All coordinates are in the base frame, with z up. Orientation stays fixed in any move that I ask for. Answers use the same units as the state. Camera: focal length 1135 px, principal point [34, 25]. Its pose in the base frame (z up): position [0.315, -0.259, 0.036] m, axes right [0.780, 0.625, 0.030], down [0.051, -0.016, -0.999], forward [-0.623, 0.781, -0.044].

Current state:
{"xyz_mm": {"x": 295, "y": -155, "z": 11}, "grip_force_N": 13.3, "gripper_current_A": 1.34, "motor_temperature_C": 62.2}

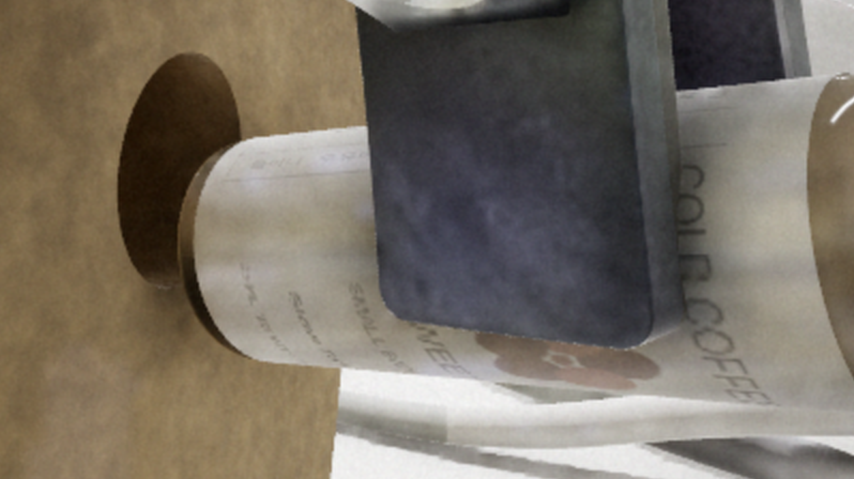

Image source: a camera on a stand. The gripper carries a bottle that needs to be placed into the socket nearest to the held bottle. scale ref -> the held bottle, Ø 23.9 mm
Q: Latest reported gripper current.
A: 1.34 A
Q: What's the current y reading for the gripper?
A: -155
